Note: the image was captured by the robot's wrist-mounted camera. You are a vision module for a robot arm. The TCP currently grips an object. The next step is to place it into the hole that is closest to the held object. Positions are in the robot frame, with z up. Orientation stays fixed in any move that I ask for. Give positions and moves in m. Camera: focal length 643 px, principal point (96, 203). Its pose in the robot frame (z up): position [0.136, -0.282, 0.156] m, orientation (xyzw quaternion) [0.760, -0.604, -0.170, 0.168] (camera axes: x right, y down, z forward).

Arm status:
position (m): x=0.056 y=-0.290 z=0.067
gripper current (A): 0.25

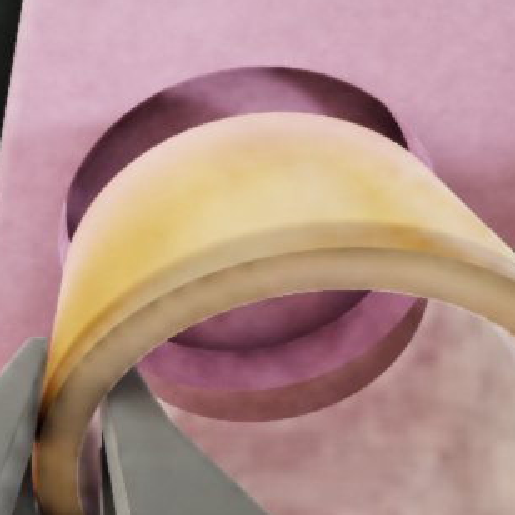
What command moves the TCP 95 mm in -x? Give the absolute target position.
x=-0.039 y=-0.290 z=0.067
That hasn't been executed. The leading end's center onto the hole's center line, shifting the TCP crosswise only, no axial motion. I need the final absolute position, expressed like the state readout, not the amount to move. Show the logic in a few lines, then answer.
Now at x=0.056 y=-0.290 z=0.067
Move by x=0.004 y=0.002 z=0.000
x: 0.056 + 0.004 = 0.060
y: -0.290 + 0.002 = -0.288
z: 0.067 + 0.000 = 0.067
=> x=0.060 y=-0.288 z=0.067
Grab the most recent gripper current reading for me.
0.25 A
